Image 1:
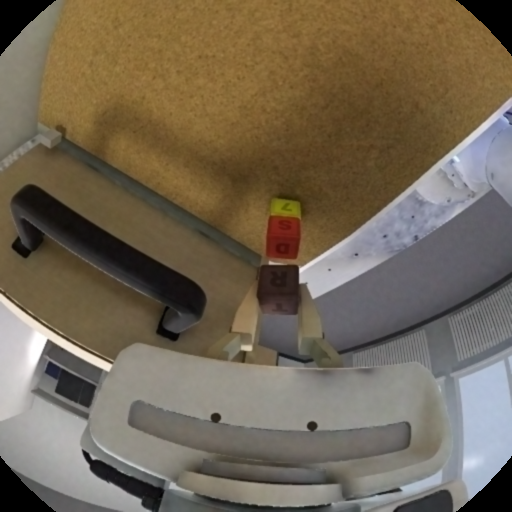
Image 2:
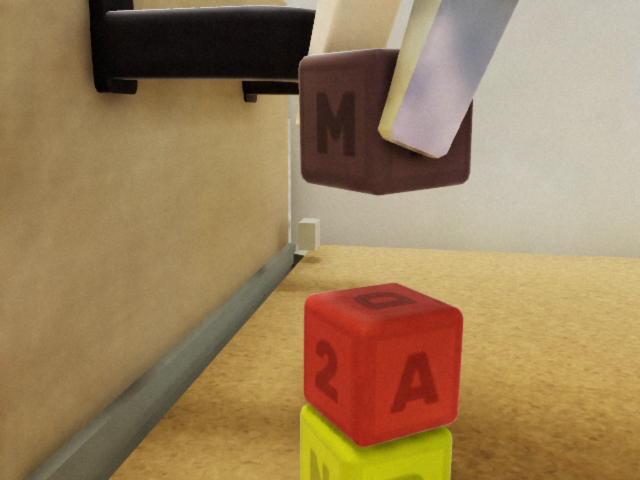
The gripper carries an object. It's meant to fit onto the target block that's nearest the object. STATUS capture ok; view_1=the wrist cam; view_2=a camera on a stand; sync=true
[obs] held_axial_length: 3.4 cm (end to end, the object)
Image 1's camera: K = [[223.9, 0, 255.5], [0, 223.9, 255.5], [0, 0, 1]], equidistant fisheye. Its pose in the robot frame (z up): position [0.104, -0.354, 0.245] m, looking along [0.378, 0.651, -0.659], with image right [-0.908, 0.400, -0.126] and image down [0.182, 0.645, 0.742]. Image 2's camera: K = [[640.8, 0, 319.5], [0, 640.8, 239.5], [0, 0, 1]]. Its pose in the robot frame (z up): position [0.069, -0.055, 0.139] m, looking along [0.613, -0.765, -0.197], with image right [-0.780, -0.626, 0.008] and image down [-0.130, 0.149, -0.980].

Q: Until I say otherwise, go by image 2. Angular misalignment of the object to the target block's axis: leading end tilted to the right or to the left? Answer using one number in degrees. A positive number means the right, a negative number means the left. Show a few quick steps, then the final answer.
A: Leading end at (383, 184)
30 mm back along its center line: (384, 70)
If it were straight, that would be at (387, 70)
The difference has a component of 2.3 px to the left
At about 3.85 px/mm, that's 2.3 / 3.85 = 0.6 mm
Its back end leans asin(0.6 / 30) = 1° that way, so its leading end points to the right
Answer: 1
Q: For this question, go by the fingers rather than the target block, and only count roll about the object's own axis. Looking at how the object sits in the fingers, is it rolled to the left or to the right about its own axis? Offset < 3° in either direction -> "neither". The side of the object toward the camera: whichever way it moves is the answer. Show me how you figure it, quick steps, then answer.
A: Across its leading end, its midline runs from (335, 190) to (427, 179)
Square in the fingers, that would run from (331, 189) to (431, 179)
So it's rolled about 6° to the right
Answer: Right
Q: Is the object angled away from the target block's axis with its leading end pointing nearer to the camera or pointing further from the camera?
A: Further
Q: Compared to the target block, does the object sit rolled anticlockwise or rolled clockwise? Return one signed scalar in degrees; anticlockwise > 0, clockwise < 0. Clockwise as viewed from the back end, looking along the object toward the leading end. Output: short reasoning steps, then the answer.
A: Across its leading end, its midline runs from (335, 190) to (427, 179)
Matched to the target block, that would run from (330, 189) to (432, 180)
So it's rolled about 7° anticlockwise
Answer: 7
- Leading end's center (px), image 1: (280, 274)
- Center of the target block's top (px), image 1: (282, 248)
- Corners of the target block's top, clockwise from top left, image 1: (267, 236), (300, 238), (296, 260), (266, 257)
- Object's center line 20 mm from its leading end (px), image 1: (279, 293)
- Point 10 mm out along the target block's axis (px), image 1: (282, 256)
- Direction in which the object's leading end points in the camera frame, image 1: [0.11, -0.76, 0.64]
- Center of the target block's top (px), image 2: (381, 299)
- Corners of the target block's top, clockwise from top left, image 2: (304, 292), (396, 280), (464, 307), (363, 325)
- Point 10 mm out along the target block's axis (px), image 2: (382, 265)
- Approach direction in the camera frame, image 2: [-0.01, 0.98, 0.20]
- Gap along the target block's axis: 32.5 mm
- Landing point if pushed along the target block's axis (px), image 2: (380, 299)
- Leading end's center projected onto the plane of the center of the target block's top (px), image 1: (282, 249)
